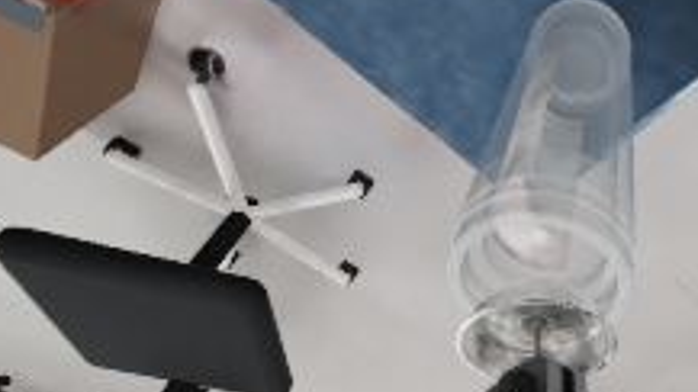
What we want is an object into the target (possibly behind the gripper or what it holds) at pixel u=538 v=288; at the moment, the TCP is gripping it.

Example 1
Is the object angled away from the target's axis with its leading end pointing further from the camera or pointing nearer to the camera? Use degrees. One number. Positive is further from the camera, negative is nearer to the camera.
-4
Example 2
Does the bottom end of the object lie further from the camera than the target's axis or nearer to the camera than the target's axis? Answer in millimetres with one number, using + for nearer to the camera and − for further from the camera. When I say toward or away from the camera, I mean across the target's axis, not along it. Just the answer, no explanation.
3
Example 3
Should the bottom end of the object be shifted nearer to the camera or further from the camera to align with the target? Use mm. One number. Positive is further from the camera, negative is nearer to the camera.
3
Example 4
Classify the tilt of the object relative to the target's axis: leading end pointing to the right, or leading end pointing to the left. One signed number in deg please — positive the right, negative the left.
-6
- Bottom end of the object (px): [537, 309]
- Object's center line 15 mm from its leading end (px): [537, 349]
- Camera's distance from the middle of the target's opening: 16.4 cm
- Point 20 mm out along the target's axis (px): [531, 335]
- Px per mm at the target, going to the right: 3.0
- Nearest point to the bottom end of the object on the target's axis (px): [534, 315]
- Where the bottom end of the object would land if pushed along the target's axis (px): [541, 281]
